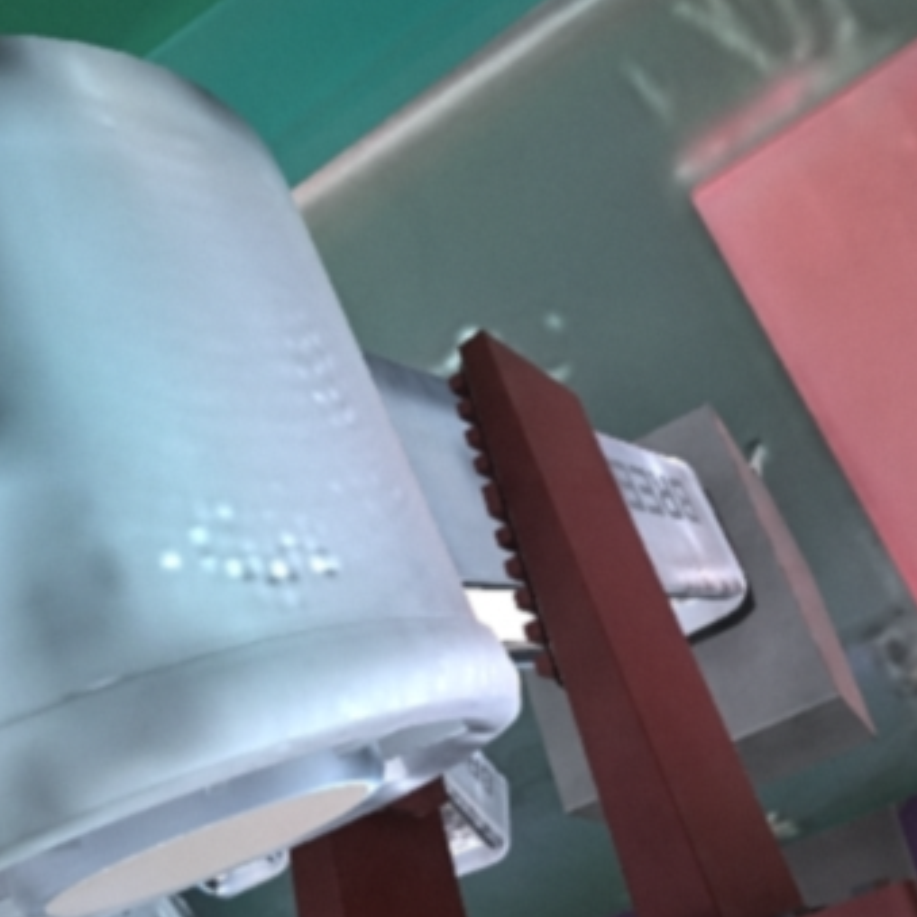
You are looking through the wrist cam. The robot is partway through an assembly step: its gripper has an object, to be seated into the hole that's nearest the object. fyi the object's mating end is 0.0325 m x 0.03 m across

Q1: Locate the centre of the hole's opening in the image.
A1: (663, 575)

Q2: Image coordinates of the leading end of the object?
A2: (653, 559)

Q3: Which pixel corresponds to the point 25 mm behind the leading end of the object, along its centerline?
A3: (597, 552)

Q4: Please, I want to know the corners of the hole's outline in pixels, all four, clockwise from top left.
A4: (574, 542), (702, 476), (762, 613), (622, 678)

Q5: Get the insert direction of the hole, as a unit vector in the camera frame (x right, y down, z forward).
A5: [0.43, 0.30, 0.85]

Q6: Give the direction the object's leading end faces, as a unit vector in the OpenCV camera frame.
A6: [0.48, 0.01, 0.88]

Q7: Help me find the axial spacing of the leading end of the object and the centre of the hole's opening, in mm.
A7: 11.4

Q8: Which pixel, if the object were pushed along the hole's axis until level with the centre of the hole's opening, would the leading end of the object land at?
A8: (673, 578)

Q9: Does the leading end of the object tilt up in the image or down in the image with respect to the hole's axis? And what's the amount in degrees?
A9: 16.2 deg up

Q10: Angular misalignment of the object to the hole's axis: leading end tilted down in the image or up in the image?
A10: up

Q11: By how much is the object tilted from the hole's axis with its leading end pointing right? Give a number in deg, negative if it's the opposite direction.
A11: +4.2

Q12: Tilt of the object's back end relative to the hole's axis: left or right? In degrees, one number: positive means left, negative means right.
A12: +4.2

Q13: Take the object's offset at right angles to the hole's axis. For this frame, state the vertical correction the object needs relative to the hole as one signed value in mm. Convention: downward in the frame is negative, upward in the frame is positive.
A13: +0.9 mm

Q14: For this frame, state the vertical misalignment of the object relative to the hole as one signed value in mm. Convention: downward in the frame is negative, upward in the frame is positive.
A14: -0.9 mm

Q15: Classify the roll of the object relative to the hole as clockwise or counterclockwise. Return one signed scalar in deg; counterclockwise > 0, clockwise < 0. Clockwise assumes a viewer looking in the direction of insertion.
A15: -0.1
